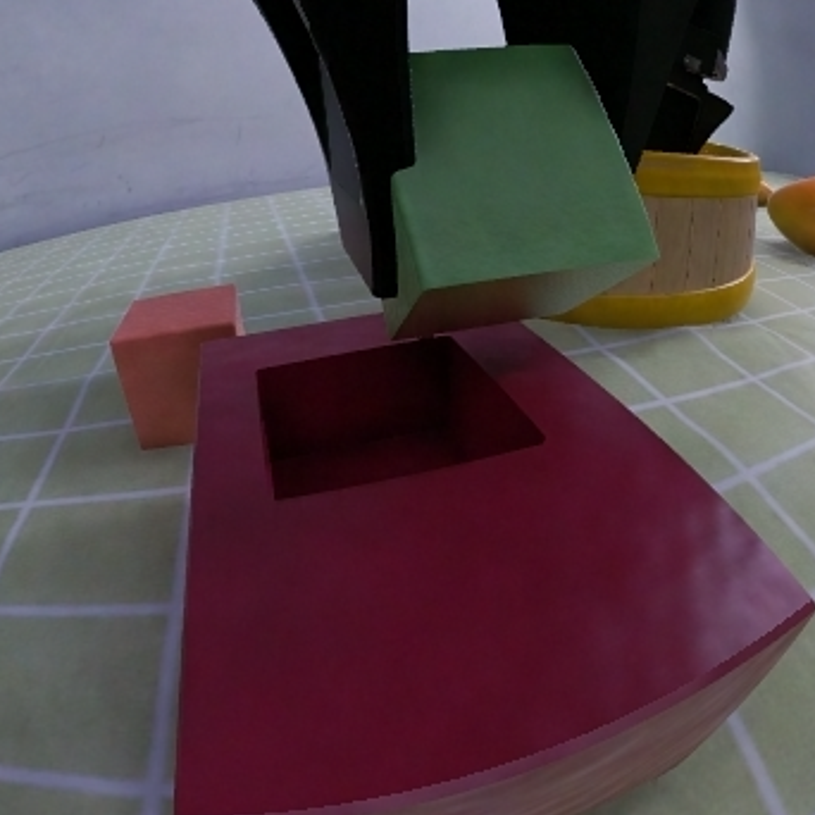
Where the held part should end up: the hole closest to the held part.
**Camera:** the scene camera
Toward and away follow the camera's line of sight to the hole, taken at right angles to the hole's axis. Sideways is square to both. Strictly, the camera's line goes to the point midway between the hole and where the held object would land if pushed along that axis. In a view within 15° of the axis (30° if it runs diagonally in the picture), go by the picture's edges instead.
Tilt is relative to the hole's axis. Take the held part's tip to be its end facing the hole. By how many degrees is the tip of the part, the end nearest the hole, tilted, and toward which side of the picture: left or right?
12° to the right
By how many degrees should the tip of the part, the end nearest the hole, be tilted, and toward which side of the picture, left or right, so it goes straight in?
12° to the left
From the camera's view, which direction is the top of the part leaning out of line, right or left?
Left
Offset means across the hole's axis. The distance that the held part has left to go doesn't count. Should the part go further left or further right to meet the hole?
left
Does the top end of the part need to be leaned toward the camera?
Yes
